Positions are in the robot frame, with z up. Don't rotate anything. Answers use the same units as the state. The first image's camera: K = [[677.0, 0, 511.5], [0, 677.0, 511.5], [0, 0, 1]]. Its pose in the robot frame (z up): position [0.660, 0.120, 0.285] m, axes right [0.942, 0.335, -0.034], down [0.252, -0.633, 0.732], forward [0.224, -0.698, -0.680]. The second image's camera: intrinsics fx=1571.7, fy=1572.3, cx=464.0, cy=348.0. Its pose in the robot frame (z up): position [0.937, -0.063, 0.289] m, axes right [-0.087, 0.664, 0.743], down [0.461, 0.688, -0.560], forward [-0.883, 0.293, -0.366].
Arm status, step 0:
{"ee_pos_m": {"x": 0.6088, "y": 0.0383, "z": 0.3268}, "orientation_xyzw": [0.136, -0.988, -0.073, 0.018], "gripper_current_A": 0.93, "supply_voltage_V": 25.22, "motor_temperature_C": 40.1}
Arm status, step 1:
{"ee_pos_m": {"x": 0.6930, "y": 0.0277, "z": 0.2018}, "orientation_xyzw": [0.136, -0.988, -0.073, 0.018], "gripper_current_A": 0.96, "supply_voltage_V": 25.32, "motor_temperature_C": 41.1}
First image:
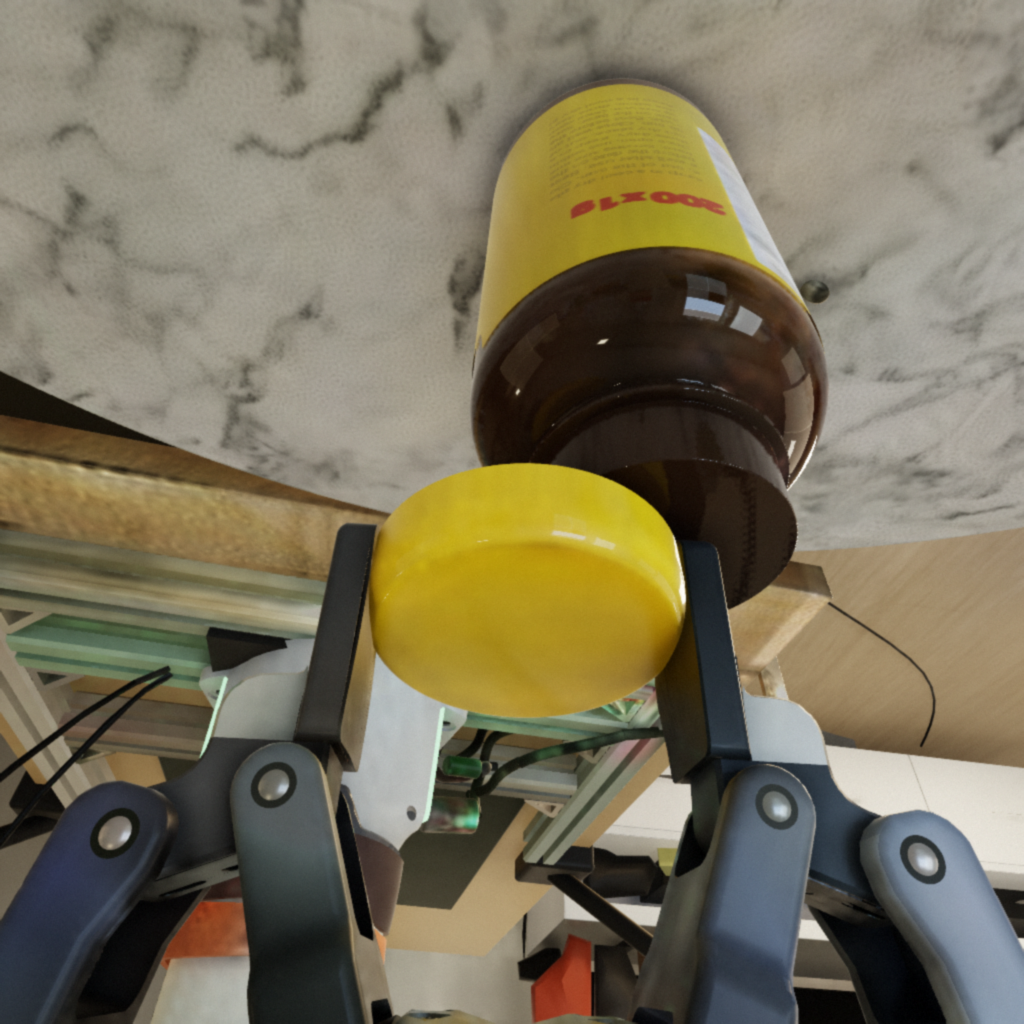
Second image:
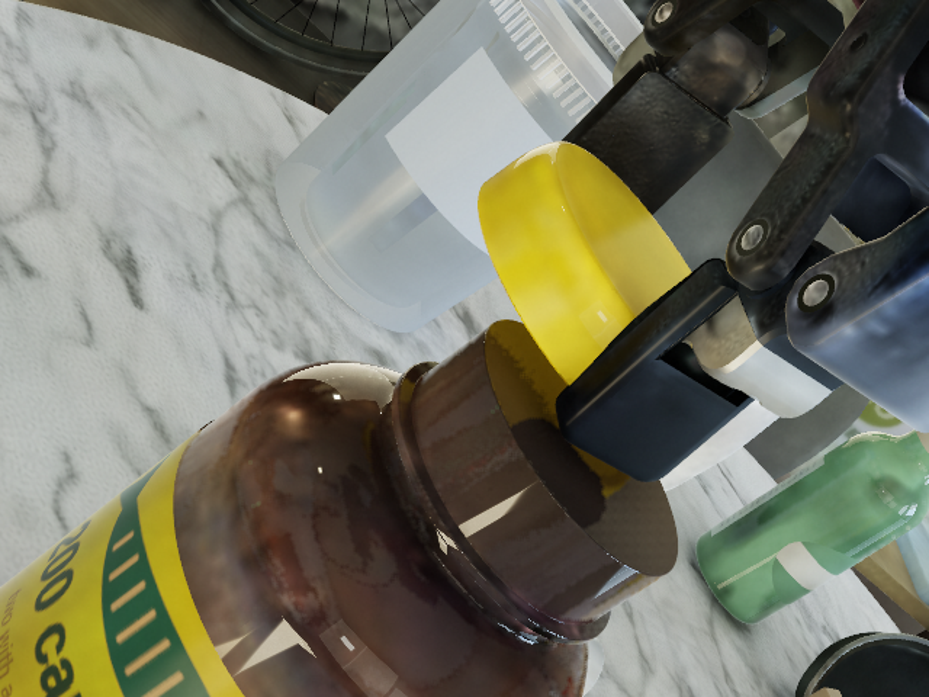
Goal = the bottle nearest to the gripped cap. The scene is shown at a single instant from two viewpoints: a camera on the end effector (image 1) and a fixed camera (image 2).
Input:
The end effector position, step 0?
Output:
{"x": 0.6088, "y": 0.0383, "z": 0.3268}
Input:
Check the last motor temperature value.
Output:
41.1 C
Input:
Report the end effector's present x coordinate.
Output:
0.6930 m
